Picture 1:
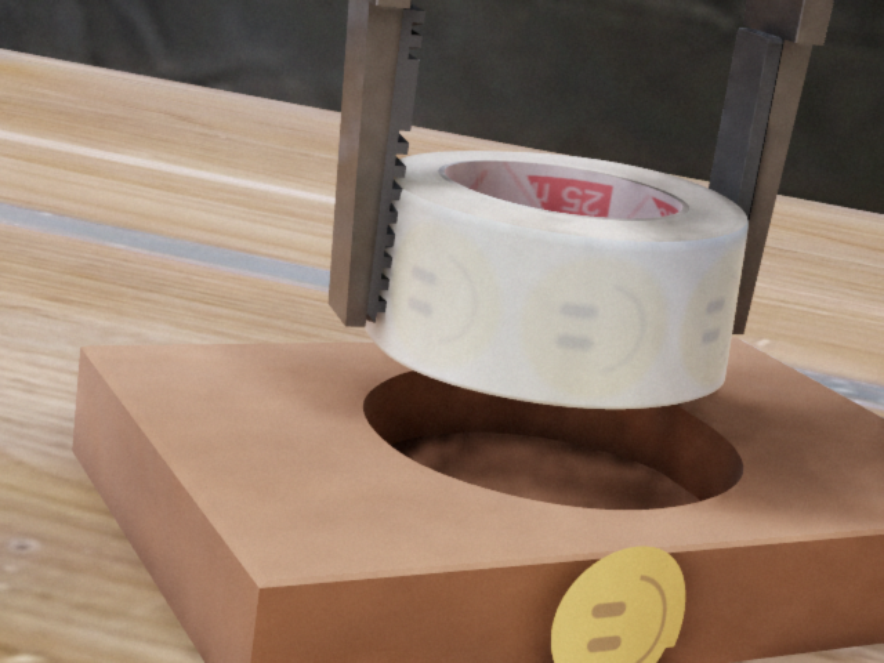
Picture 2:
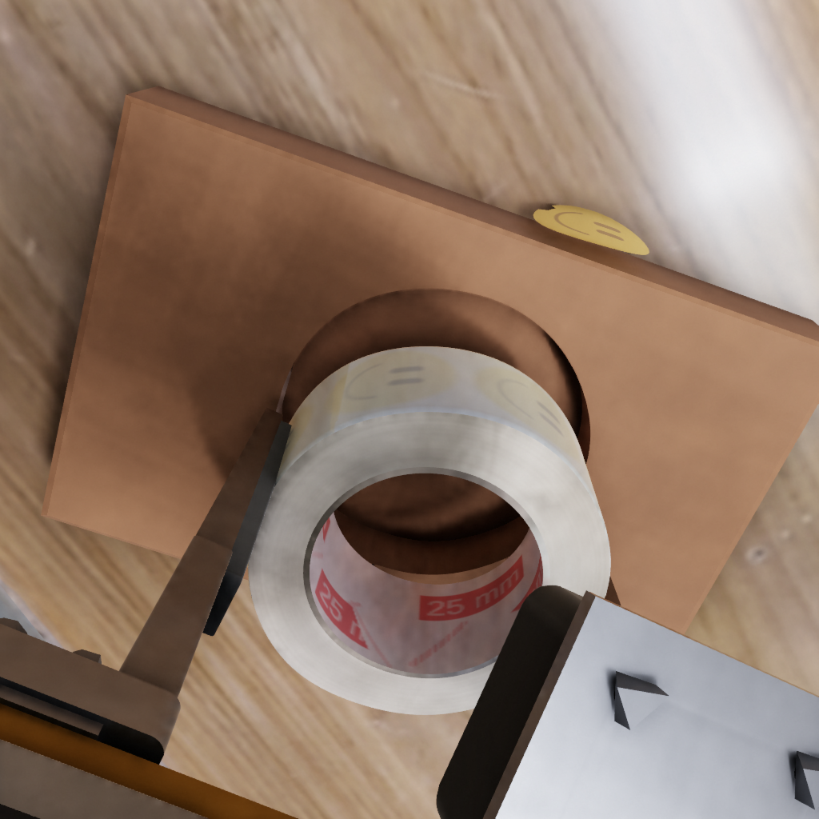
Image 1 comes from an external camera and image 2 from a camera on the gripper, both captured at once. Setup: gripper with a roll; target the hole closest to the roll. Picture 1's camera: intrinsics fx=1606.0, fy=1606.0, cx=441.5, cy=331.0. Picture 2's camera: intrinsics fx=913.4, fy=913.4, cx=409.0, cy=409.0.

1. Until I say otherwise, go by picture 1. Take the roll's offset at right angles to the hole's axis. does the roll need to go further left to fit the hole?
no
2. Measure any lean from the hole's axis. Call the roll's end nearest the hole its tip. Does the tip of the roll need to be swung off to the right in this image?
No.
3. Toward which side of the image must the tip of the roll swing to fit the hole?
Left
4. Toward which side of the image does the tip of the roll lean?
Right
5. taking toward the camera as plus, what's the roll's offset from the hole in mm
-3.2 mm
